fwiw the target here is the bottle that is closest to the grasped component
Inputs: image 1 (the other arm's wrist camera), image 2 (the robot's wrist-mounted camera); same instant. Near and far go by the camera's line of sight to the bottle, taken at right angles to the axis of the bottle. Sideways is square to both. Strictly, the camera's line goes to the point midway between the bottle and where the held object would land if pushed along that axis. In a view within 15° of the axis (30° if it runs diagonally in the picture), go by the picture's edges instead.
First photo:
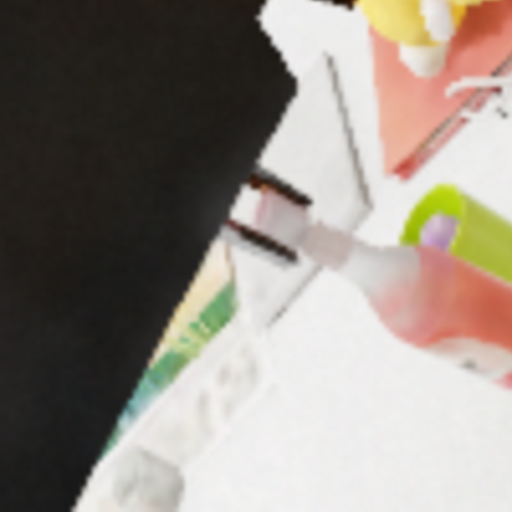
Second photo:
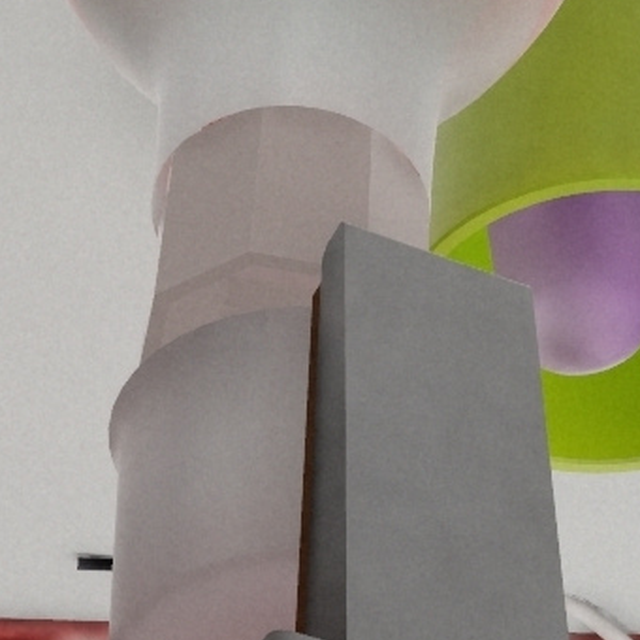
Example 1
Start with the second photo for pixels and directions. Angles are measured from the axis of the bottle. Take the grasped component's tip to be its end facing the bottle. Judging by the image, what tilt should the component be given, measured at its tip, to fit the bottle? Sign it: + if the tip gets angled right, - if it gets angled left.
4°
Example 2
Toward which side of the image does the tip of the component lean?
Left
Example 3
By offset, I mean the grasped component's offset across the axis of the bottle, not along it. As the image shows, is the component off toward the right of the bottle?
Yes
